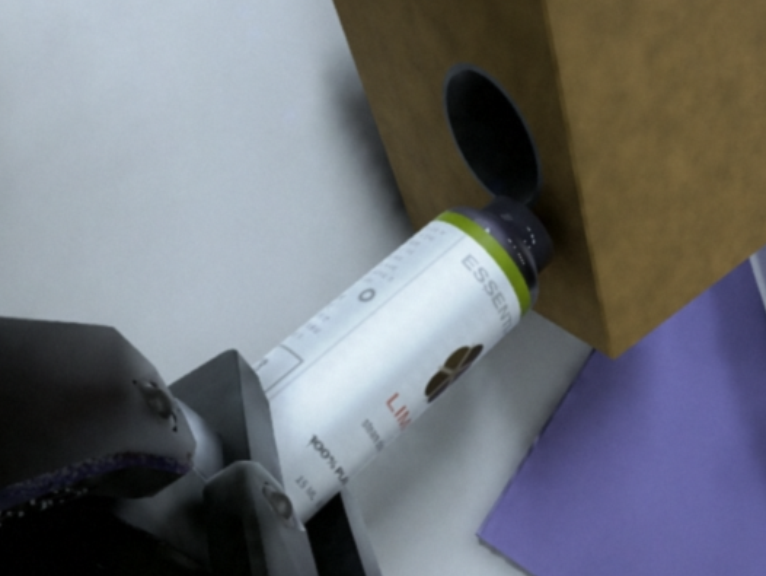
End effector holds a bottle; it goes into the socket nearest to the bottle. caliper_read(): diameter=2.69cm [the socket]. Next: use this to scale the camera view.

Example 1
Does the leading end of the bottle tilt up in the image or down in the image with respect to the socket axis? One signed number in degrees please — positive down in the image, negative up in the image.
-8.1

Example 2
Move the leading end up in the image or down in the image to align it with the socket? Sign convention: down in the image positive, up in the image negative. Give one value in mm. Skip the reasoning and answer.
-17

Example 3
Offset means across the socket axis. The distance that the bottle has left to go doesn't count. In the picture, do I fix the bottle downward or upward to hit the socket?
Fix it upward in the picture.

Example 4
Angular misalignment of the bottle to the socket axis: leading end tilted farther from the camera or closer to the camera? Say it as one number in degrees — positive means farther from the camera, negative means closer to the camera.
1.5

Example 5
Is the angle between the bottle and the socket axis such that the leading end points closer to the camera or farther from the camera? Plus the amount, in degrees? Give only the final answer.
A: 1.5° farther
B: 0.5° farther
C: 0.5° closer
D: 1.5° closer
A
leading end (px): [521, 231]
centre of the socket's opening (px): [490, 140]
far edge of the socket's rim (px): [465, 159]
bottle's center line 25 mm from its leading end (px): [424, 316]
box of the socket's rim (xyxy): [446, 69, 537, 204]
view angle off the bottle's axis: 63.1°
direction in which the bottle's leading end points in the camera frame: [0.68, -0.62, 0.40]
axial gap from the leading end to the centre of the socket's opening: 4 mm
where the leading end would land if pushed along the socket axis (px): [537, 221]
